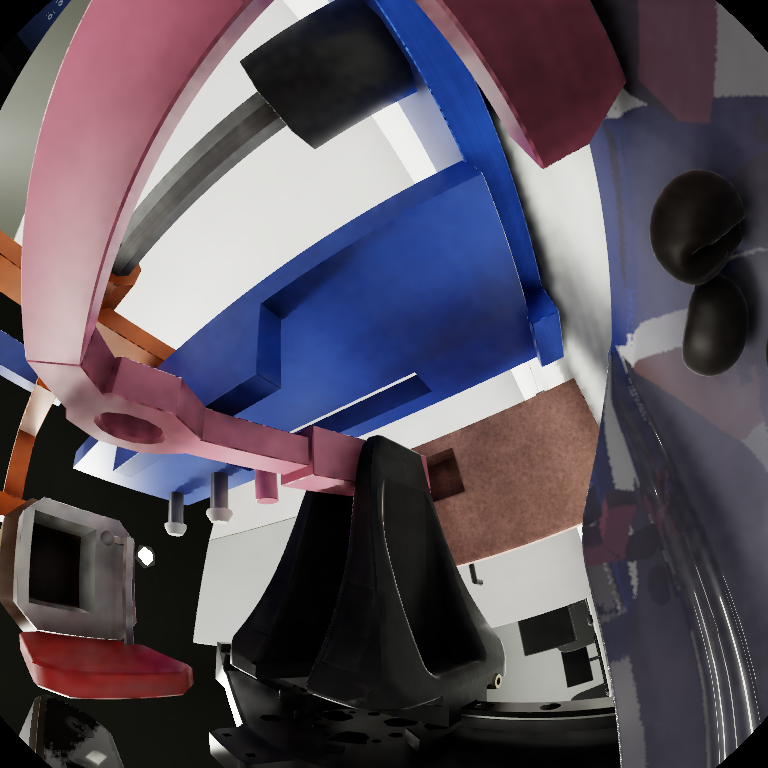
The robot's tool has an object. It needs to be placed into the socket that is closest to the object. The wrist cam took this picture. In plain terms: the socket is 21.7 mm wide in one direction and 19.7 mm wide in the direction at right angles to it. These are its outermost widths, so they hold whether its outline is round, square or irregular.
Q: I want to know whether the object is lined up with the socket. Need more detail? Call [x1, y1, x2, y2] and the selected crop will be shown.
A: [310, 390, 530, 610]
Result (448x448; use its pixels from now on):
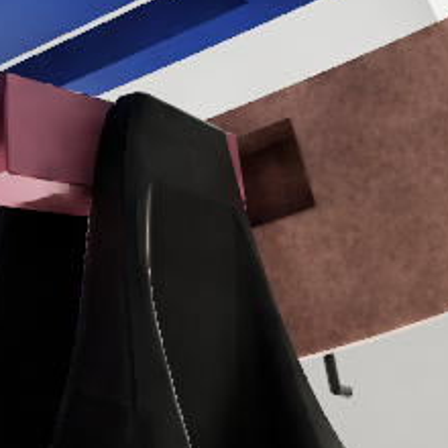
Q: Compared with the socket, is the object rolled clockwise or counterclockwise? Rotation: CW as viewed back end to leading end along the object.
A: Clockwise
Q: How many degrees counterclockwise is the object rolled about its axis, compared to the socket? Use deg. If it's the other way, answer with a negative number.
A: -7.0
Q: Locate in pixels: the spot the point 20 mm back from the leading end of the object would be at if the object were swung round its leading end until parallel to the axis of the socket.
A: (155, 158)
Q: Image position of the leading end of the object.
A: (206, 181)
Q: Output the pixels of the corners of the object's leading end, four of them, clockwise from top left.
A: (170, 156), (236, 134), (247, 208), (178, 226)
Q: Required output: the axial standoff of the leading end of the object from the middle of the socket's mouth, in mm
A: 15.2
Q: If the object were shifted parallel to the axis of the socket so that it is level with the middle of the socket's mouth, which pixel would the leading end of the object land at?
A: (237, 195)
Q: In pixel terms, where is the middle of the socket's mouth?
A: (253, 178)
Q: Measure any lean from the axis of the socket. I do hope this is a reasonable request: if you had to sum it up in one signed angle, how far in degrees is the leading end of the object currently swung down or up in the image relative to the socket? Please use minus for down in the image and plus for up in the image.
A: +9.5°
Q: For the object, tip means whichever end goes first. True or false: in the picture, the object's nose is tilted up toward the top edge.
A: True
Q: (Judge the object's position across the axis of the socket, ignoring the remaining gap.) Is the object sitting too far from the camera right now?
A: Yes
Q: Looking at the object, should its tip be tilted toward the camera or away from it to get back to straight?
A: away
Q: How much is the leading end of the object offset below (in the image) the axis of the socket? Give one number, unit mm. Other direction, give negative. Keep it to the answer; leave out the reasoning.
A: 4.4
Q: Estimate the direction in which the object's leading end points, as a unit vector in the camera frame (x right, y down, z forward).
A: [0.67, 0.30, 0.68]
